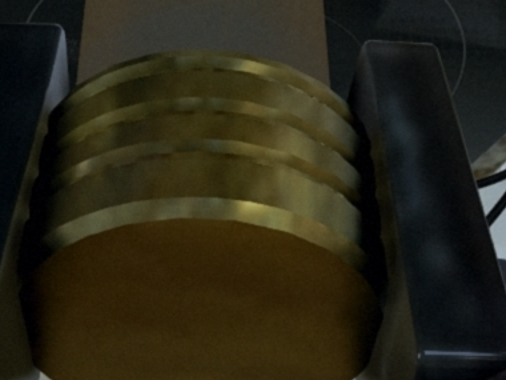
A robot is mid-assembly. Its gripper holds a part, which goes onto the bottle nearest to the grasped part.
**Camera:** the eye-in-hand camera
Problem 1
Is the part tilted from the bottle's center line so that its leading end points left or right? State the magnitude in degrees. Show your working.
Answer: Leading end at (205, 175)
10 mm back along its center line: (202, 265)
If it were straight, that would be at (204, 278)
The difference has a component of 3.0 px left
At about 11.79 px/mm, that's 3.0 / 11.79 = 0.3 mm
Its rear end leans asin(0.3 / 10) = 2° that way, so its leading end points right
So: 2° right

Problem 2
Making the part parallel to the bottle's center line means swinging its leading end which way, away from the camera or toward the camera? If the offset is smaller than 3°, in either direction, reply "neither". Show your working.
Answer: If it were straight, the part would be seen about 61° from end-on
It's seen about 49° from end-on
Its rear end leans 61 - 49 = 12° toward the camera, so its leading end points away from the camera
So: Toward
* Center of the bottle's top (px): (203, 120)
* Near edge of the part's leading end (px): (208, 47)
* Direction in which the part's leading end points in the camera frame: [0.00, -0.68, 0.74]
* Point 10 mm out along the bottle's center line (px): (202, 214)
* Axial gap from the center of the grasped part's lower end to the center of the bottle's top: 6.3 mm
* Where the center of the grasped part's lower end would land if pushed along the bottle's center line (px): (206, 117)
